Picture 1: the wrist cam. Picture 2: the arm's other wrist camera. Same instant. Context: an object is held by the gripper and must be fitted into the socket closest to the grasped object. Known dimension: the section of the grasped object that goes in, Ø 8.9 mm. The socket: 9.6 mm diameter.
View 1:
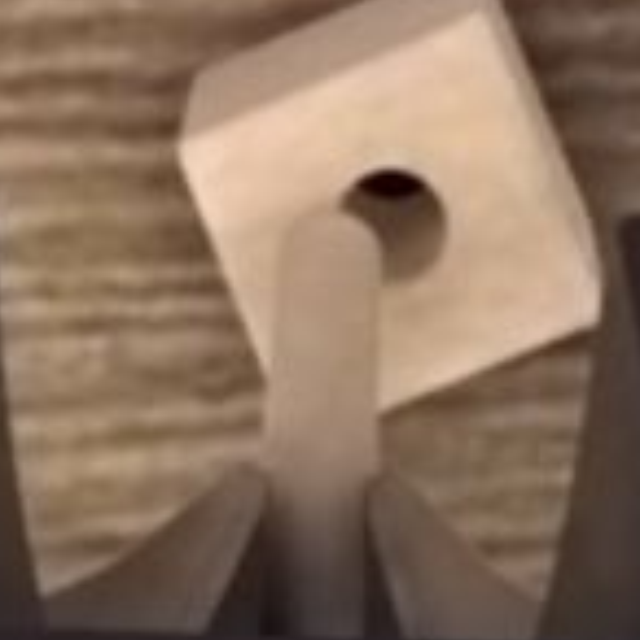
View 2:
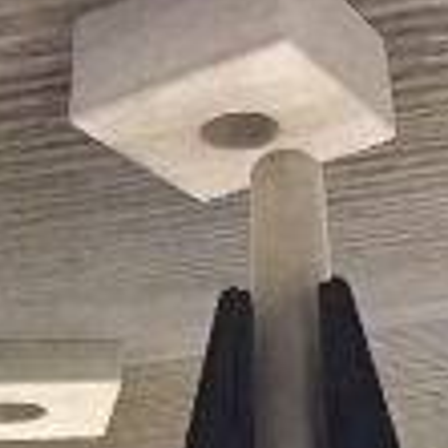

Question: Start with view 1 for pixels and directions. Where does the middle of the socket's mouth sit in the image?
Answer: [391, 229]

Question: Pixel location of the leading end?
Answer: [329, 249]

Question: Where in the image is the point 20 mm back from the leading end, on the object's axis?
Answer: [316, 470]

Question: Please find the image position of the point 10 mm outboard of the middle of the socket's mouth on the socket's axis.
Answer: [390, 293]

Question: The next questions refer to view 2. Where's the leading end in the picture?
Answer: [286, 172]

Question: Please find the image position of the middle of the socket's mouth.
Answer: [240, 134]

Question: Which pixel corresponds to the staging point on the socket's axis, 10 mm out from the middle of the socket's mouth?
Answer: [243, 209]

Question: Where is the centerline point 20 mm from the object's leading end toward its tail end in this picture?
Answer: [292, 308]

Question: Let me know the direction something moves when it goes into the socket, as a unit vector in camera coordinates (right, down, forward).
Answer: [-0.09, -0.82, 0.57]

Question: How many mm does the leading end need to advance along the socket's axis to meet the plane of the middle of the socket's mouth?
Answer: 5 mm

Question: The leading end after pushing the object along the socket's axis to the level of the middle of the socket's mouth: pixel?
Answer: [283, 132]

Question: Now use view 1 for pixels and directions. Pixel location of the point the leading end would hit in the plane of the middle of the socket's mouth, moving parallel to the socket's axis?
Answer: [332, 216]

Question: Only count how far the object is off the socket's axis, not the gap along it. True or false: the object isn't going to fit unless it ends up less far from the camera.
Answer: False

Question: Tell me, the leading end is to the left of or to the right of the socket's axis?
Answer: Left

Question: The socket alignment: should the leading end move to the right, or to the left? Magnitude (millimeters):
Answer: 5 mm right

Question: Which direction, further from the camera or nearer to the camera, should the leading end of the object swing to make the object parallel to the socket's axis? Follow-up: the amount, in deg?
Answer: 17.9 degrees further

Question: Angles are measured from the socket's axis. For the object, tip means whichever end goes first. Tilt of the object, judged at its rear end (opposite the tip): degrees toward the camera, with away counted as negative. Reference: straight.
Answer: -17.9°

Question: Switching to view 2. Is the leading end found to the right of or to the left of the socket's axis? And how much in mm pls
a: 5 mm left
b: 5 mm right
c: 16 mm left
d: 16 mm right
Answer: b

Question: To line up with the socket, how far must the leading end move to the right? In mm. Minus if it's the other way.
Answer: -5

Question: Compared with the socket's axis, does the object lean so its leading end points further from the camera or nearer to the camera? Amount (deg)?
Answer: 17.9 degrees further

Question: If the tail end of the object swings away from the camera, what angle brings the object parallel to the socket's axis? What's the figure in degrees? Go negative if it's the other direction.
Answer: 17.9
